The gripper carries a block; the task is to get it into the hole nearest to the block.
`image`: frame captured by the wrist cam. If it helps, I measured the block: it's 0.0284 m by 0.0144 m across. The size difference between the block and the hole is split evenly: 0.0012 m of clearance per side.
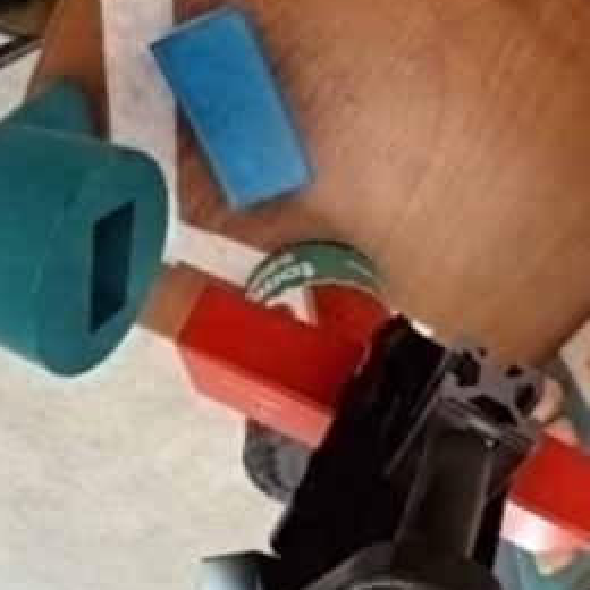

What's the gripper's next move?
Swing the block's tail end 2.1° farther from the camera, pivoting on its leading end. Roll it 33.2° clockwise, as seen from its tail end. Shift the block 8 mm up in the image and 6 mm farther from the camera. Then slide it straight in.

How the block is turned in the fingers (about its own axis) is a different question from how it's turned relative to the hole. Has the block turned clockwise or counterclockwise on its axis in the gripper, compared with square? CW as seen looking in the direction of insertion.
Counterclockwise

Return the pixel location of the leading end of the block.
(200, 341)

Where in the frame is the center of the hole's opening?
(111, 267)

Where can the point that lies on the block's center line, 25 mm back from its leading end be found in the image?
(309, 389)

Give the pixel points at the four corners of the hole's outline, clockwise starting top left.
(93, 222), (135, 198), (126, 304), (89, 335)

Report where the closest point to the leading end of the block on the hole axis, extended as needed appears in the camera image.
(221, 310)

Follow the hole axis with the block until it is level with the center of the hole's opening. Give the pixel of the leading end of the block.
(87, 294)
